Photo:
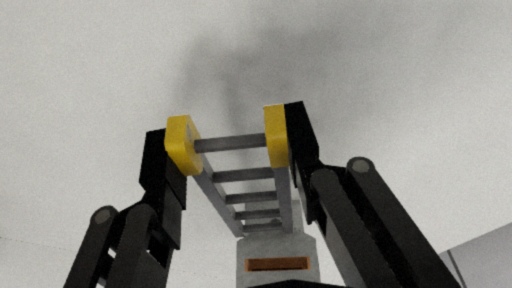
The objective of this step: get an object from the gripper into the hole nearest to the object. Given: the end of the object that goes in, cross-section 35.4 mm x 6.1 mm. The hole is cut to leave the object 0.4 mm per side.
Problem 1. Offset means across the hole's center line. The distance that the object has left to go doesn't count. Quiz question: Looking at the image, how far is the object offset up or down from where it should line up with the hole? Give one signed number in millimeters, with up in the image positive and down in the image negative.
+17.3 mm
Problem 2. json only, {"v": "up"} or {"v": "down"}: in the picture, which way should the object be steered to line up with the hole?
{"v": "down"}
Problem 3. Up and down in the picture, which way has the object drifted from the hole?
Up
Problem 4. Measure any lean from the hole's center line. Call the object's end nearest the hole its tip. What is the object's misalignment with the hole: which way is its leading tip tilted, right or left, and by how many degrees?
Right, 4 degrees
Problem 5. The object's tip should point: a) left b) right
a
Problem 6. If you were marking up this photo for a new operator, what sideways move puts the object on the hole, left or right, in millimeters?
Right, 6.9 mm
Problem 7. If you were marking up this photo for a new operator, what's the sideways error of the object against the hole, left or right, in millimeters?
Left, 6.9 mm
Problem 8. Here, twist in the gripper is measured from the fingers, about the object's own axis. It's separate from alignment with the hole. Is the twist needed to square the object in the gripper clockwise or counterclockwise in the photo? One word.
counterclockwise
